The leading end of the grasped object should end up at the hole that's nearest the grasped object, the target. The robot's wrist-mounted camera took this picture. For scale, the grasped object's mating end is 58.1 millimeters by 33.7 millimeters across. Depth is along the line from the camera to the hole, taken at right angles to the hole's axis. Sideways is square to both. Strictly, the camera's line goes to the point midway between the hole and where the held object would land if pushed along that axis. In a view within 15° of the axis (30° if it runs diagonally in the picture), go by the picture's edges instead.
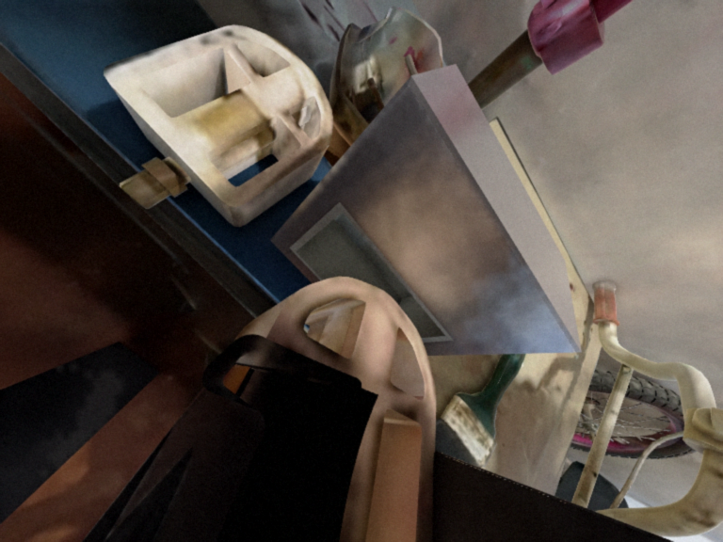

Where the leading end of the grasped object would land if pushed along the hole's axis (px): [366, 290]
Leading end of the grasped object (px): [355, 306]
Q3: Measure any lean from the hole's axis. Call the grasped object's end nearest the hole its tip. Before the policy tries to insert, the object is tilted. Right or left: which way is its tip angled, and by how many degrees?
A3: Left, 13.9 degrees
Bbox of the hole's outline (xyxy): [295, 211, 445, 341]
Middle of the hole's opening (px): [366, 291]
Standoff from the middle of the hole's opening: 9 mm
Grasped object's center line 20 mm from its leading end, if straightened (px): [327, 350]
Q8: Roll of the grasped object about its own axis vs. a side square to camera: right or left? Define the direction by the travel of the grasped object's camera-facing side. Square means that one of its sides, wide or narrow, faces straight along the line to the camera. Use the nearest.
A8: Right
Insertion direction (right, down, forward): [0.46, -0.62, 0.64]
